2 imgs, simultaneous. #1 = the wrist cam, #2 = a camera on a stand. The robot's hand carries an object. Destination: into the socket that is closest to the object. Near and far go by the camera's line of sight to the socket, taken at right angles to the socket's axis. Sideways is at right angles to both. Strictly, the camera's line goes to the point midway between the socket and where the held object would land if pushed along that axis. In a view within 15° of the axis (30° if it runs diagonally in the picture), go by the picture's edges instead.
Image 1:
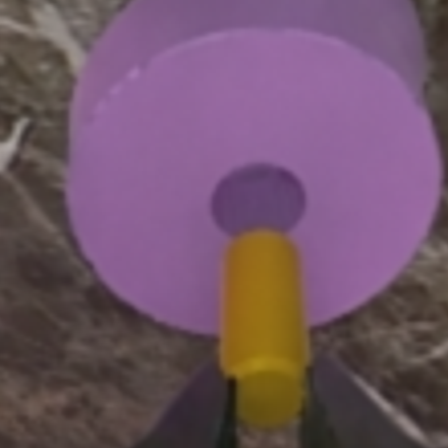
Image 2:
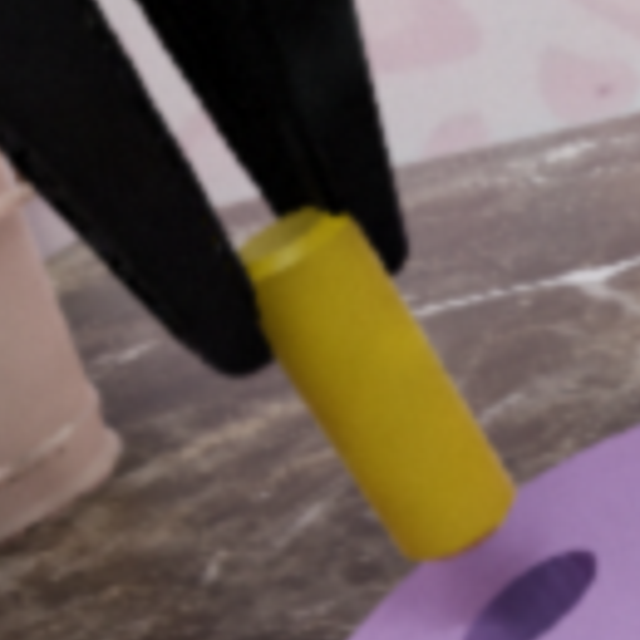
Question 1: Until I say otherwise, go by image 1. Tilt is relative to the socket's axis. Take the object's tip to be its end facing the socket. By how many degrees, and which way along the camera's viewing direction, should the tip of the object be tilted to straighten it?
7° toward the camera
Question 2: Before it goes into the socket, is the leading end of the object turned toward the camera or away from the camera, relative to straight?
away
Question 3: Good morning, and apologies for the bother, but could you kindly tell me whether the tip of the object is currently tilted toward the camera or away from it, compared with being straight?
Away
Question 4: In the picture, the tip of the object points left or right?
right
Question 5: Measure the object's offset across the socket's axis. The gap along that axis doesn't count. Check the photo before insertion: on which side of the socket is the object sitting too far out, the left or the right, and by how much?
The left, 0.9 mm
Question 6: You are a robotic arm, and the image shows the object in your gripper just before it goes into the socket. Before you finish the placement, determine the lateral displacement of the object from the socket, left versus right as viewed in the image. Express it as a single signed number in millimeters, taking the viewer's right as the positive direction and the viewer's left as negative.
-0.9 mm
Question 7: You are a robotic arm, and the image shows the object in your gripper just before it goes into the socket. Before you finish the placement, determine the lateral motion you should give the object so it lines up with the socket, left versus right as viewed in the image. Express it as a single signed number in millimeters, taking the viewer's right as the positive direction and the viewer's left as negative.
+0.9 mm
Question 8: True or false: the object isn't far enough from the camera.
False
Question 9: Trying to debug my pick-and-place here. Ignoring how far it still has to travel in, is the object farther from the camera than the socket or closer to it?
Farther
